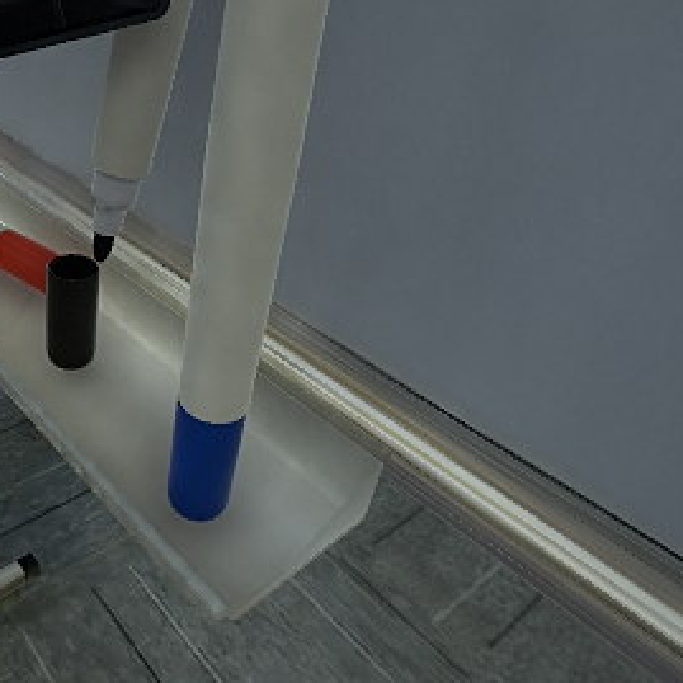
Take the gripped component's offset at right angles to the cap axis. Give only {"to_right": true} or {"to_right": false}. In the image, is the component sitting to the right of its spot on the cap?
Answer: {"to_right": true}
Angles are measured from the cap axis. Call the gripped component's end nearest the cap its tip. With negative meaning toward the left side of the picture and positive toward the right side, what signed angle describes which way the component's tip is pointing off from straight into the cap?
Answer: -10°
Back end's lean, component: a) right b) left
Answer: a
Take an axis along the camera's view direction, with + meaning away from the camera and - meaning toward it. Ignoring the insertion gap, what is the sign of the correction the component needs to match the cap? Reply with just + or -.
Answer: +
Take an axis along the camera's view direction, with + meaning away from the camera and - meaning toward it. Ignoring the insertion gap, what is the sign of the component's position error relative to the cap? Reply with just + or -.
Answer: -
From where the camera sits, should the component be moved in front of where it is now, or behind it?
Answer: behind
